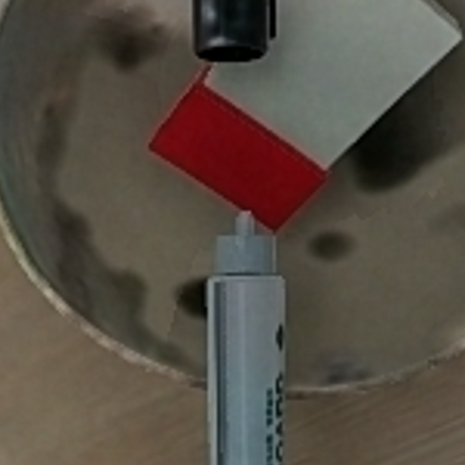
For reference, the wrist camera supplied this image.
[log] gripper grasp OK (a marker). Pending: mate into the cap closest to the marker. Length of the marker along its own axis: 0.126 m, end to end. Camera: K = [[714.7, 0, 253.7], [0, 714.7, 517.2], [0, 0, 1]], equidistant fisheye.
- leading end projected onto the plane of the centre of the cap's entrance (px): (242, 52)
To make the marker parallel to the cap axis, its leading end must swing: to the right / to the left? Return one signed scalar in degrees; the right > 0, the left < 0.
0
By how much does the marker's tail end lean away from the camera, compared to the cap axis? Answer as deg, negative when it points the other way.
-4
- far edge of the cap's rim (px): (231, 62)
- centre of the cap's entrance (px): (231, 54)
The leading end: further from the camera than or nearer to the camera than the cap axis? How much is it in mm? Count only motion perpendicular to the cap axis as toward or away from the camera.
Unclear from this view: probably between 5.0 mm nearer and 5.0 mm further. I'd look again from closer, or from another side.
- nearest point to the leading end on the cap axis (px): (233, 211)
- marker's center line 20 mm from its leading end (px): (245, 311)
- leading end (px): (245, 211)
